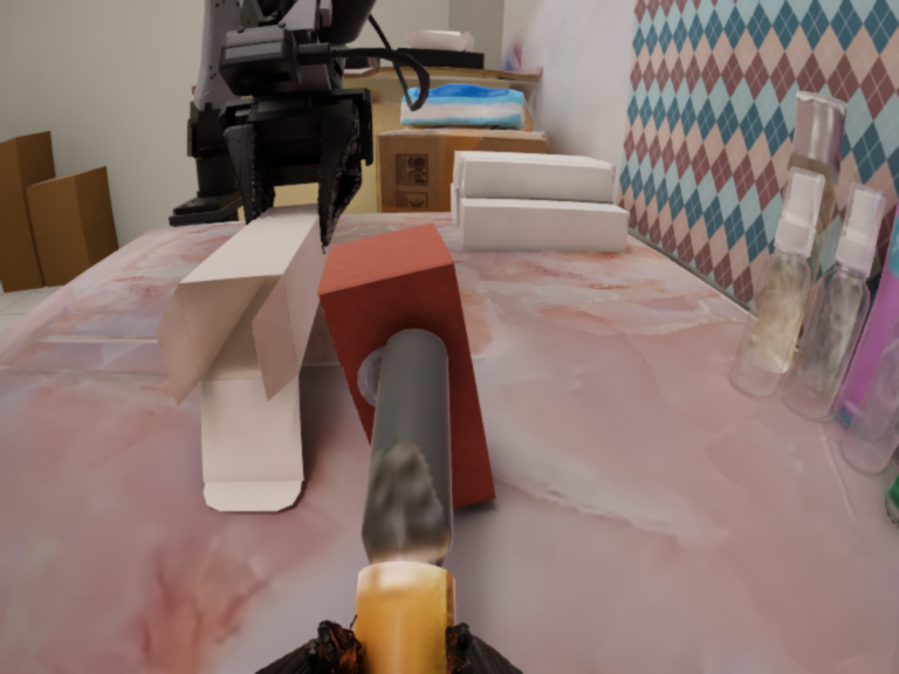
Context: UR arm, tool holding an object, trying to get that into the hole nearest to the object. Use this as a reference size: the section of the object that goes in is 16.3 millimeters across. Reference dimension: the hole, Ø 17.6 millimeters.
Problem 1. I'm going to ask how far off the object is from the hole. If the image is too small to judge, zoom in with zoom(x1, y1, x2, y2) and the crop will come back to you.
zoom(240, 190, 610, 560)
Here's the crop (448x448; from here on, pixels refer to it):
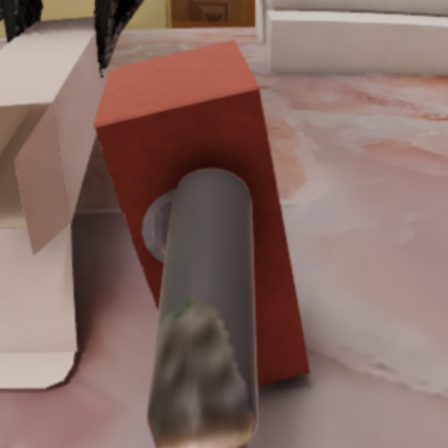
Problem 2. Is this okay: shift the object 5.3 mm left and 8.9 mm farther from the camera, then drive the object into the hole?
Not yet. Swing the object's tail end 8.4 degrees right and 10.9 degrees closer to the camera, pivoting on its leading end. Then make that move, and push it straight in.
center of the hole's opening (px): x=191, y=229
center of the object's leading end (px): x=212, y=197
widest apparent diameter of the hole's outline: 81 px
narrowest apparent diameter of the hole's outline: 67 px
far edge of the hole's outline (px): x=197, y=262
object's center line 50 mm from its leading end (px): x=201, y=416
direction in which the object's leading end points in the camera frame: [-0.02, -0.63, 0.78]
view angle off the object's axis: 40.8 degrees
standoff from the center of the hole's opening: 2.5 mm
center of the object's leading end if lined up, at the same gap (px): x=192, y=236
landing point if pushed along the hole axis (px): x=211, y=191
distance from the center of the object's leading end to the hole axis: 10.3 mm
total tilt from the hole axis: 13.7 degrees
